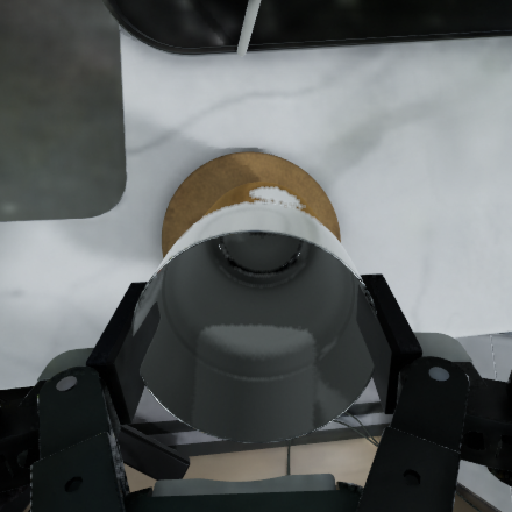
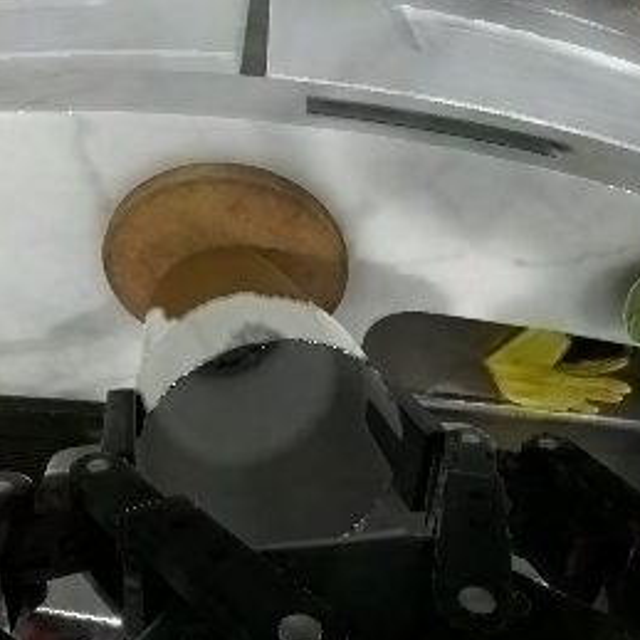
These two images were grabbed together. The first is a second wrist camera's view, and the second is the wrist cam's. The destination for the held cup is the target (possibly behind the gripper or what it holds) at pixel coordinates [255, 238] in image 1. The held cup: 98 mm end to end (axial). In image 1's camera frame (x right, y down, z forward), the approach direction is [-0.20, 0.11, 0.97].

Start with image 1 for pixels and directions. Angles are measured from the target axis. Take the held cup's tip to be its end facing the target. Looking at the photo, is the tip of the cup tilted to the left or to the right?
To the right.

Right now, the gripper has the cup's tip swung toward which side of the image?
Right

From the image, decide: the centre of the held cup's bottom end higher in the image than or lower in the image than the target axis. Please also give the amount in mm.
0.4 mm lower

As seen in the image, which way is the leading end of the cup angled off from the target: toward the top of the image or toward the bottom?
top

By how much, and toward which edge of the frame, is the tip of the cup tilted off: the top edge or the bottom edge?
27° toward the top edge

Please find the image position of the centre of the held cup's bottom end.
(261, 234)

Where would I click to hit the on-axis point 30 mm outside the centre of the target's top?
(266, 229)

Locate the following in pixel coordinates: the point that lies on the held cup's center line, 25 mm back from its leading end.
(260, 252)

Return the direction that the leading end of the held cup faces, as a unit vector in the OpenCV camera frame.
[-0.01, -0.36, 0.93]

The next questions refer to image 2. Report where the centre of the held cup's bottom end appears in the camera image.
(218, 311)

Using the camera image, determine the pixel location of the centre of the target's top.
(222, 278)

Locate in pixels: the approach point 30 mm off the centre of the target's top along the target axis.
(215, 335)

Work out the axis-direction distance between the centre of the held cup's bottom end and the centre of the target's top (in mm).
18.6

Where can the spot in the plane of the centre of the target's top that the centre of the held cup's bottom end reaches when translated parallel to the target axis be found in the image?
(223, 277)

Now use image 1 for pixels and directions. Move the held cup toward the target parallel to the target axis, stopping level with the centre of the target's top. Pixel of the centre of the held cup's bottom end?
(255, 239)

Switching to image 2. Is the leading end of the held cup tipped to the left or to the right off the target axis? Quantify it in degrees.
11° left

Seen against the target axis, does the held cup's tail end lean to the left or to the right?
Right
